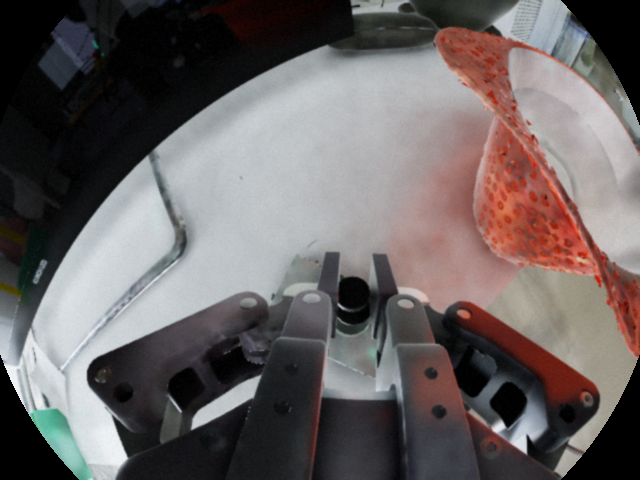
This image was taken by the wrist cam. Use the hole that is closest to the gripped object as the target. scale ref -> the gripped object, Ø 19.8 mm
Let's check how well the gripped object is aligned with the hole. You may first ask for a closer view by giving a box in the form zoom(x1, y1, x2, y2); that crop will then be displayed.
zoom(290, 250, 390, 350)
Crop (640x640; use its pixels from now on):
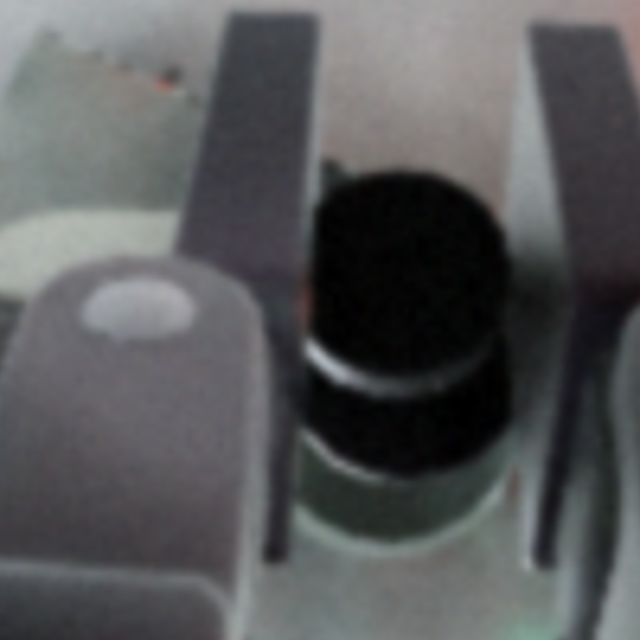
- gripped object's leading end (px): (407, 371)
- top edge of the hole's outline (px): (382, 284)
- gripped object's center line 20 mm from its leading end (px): (399, 277)
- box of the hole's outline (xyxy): [247, 285, 523, 557]
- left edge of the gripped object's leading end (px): (286, 374)
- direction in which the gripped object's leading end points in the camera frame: [0.15, 0.59, 0.79]
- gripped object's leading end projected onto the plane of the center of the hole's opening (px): (408, 372)
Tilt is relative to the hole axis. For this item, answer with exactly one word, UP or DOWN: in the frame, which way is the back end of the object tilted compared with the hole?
UP
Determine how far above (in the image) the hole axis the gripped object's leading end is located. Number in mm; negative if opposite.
4
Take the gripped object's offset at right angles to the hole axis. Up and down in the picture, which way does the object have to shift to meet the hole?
Down
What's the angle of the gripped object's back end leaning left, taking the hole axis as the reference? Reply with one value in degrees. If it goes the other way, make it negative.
0
